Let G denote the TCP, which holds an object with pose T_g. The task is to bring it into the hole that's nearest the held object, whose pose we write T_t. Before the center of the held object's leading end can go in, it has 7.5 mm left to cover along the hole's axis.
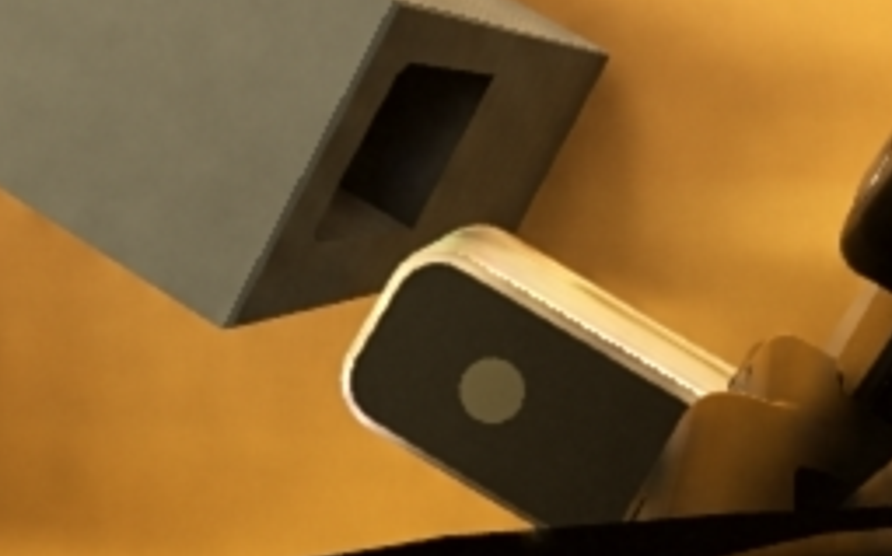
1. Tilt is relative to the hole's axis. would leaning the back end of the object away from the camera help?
no

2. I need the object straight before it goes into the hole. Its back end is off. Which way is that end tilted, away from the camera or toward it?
Away from the camera.

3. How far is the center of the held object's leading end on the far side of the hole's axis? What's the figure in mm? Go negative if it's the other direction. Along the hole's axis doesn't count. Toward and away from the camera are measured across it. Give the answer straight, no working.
-3.3

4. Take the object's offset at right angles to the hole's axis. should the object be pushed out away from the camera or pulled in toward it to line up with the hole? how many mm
pushed out away from the camera, 3.3 mm
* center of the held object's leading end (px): (395, 295)
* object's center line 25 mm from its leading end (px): (625, 433)
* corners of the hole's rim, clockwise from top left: (402, 60), (495, 74), (413, 230), (306, 244)
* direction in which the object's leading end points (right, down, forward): [-0.86, -0.51, 0.04]
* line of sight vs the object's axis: 84 degrees
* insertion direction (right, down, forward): [-0.85, -0.48, 0.21]
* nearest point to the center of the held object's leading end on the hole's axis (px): (471, 190)
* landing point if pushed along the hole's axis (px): (331, 256)
